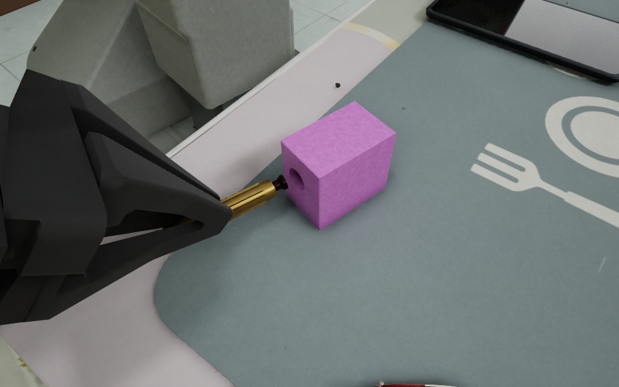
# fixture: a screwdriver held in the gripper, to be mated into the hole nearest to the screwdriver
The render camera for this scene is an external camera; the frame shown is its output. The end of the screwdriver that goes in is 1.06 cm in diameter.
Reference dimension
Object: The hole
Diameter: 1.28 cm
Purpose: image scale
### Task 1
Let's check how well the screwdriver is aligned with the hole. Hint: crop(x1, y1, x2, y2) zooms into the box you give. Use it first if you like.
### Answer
crop(220, 140, 320, 240)
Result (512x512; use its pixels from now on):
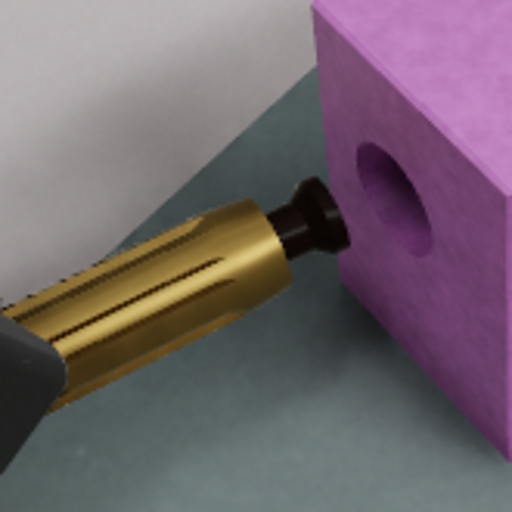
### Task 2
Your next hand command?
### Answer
Tilt the screwdriver's rear end 3.7° toward the bottom of the picture and 5.7° to the near side, pivoting on its leading end. Move the screwdriver 2 mm toward the bottom of the picture. Then slide it straight in.
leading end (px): (332, 210)
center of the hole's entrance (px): (394, 199)
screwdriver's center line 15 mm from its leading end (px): (193, 278)
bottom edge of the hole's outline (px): (426, 256)
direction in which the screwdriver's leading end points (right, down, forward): [0.86, -0.44, 0.27]
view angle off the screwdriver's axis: 76.8°
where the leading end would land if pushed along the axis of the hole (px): (384, 181)
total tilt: 6.8°
